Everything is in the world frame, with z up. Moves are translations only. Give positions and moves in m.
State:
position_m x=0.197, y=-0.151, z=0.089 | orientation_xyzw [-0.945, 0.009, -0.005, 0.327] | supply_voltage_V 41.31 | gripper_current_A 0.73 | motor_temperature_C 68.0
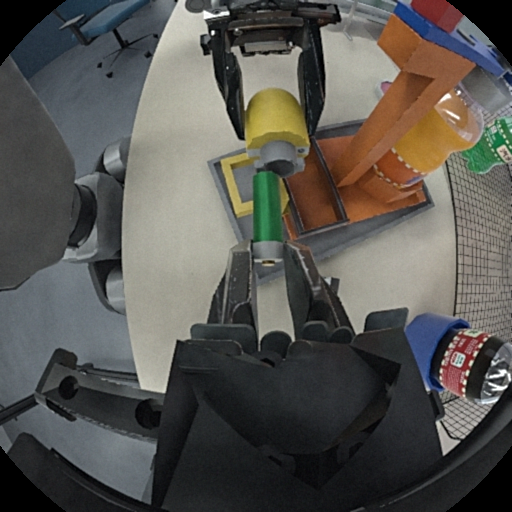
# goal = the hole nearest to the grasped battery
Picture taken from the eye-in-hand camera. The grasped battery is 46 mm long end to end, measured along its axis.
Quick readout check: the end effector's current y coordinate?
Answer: -0.151
